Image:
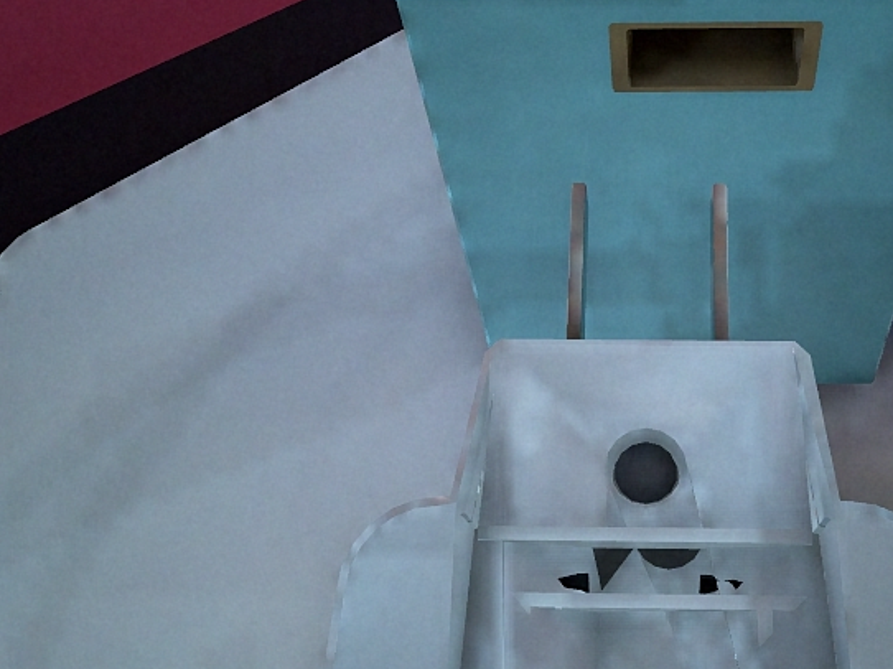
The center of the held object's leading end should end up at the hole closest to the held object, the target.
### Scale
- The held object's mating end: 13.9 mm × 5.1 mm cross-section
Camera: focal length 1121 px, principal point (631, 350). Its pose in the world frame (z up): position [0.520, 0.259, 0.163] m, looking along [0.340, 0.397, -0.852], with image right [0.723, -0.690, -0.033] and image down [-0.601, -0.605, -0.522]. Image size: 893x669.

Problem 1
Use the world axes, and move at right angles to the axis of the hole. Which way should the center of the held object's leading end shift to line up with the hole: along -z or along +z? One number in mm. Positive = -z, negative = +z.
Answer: -5

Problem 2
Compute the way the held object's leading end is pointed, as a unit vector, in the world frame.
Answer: [0.69, 0.69, 0.21]

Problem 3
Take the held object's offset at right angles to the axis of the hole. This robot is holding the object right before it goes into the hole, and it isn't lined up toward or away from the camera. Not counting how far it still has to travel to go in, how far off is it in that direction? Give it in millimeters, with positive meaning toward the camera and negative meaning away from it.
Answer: -5 mm

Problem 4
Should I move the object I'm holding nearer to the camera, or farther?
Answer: I should move it nearer.
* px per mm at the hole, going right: 10.8
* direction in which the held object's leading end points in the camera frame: [0.02, -0.94, 0.33]
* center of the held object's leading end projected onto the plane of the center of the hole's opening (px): (650, 99)

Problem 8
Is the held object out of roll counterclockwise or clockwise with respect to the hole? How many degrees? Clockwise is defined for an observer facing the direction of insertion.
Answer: 1° clockwise
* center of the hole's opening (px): (714, 58)
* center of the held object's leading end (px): (649, 194)
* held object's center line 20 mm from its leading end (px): (646, 404)
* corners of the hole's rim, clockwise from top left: (626, 28), (805, 27), (797, 85), (628, 86)

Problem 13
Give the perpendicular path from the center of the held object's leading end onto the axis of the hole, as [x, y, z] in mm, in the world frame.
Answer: [4.2, -4.2, 5.3]

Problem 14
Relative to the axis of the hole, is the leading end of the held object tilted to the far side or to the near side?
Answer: near side

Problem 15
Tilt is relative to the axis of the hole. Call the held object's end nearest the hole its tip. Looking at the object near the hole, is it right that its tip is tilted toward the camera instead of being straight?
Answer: Yes

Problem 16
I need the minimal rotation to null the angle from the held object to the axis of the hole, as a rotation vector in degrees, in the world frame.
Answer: [-9, 9, 0]
